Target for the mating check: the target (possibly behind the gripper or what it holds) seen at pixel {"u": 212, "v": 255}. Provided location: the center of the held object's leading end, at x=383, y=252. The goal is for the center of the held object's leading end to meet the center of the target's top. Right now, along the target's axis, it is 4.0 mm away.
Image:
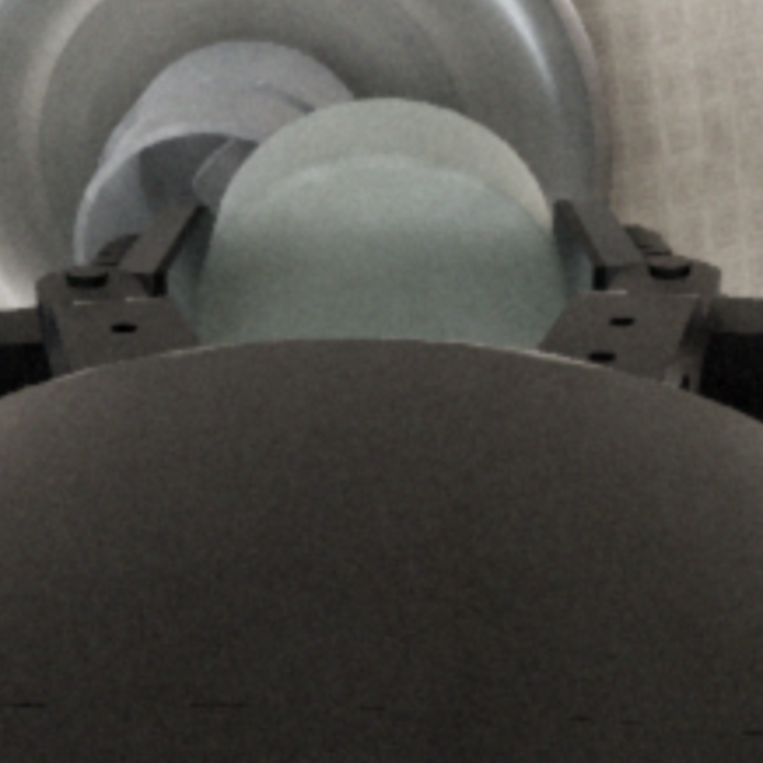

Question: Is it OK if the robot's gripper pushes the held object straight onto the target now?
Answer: Not yet. Tilt the held object's back end 6.0 degrees to the near side, pivoting on its leading end. Move the held object 25.7 mm left and 8.2 mm to the far side. Then push it straight on.
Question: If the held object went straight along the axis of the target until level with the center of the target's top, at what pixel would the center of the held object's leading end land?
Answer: x=383, y=243
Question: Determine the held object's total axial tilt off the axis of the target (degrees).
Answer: 6.3 degrees
